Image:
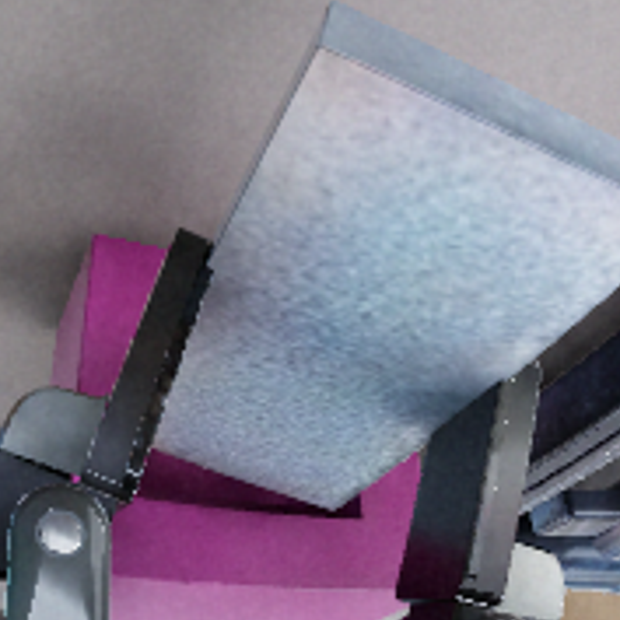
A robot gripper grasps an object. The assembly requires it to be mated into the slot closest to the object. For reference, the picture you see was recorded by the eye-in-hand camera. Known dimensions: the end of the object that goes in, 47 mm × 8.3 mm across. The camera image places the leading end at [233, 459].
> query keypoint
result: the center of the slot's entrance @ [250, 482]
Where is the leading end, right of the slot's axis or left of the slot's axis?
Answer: left
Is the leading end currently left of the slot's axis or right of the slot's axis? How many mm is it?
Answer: left, 6.2 mm
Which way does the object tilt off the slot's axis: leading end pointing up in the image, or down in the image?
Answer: up
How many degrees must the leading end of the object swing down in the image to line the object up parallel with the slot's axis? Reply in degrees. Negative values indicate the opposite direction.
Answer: 4
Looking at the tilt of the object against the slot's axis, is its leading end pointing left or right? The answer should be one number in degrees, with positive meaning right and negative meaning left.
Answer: 3
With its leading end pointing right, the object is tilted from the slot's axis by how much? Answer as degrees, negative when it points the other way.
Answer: 3
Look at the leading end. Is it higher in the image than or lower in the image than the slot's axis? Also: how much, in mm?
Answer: higher, 1.2 mm
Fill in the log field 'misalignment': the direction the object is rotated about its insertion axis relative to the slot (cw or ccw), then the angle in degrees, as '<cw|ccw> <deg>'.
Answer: cw 14
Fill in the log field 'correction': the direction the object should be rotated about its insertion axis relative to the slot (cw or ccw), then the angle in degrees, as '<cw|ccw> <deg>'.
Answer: ccw 14
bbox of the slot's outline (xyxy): [128, 436, 362, 520]
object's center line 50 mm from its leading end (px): [326, 356]
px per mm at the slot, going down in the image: 4.2
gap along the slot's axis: 6.9 mm
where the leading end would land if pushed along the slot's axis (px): [222, 471]
